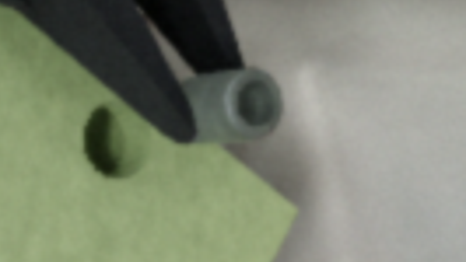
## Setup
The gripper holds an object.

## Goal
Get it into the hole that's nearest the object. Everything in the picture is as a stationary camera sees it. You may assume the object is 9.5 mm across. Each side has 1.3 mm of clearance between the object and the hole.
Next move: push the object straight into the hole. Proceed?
Not yet. Move the object 3.1 mm down in the image and 2.2 mm towards the camera. Then slide it straight in.
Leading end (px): [193, 110]
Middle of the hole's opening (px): [118, 139]
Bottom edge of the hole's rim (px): [122, 178]
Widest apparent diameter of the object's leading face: 68 px
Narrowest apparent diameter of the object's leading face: 57 px
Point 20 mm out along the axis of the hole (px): [187, 133]
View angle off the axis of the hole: 29 degrees
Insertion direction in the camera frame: [-0.46, 0.00, 0.89]
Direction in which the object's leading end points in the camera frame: [-0.47, -0.01, 0.88]
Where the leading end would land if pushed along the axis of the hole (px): [128, 118]
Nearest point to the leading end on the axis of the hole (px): [182, 133]
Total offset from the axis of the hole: 3.8 mm
